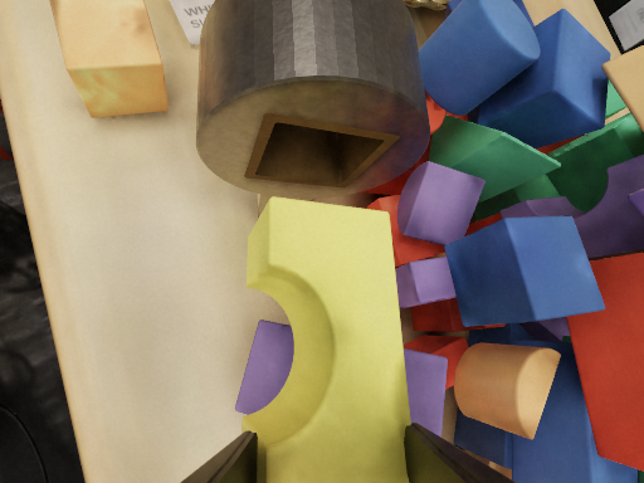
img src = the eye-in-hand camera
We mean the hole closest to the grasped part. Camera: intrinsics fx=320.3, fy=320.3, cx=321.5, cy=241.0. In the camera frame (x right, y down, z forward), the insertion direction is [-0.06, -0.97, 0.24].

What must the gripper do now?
Swing the grasped part's tail end 4° further from the camera, pivoting on its leading end. Move the grasped part 2 mm to the right and 6 mm further from the camera. Then guide it straight in.
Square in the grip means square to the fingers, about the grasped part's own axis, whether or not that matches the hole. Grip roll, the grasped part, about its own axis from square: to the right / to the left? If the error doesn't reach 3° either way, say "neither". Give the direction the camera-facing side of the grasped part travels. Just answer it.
right
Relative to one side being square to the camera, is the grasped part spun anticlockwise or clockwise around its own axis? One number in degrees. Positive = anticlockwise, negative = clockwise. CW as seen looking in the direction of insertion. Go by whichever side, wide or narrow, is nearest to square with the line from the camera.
-21
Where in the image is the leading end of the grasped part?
[313, 224]
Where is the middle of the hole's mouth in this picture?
[314, 159]
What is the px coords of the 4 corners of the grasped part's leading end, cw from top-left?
[270, 194], [390, 210], [340, 243], [247, 236]
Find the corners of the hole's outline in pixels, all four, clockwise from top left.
[275, 121], [385, 140], [341, 184], [254, 174]
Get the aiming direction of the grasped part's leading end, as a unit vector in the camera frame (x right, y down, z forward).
[-0.04, -0.95, 0.30]
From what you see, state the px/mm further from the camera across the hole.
1.3
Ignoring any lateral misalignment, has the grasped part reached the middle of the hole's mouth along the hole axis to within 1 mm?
no
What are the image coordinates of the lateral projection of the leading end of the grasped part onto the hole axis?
[318, 229]
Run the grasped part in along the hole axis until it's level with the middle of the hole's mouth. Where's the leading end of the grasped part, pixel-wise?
[309, 150]
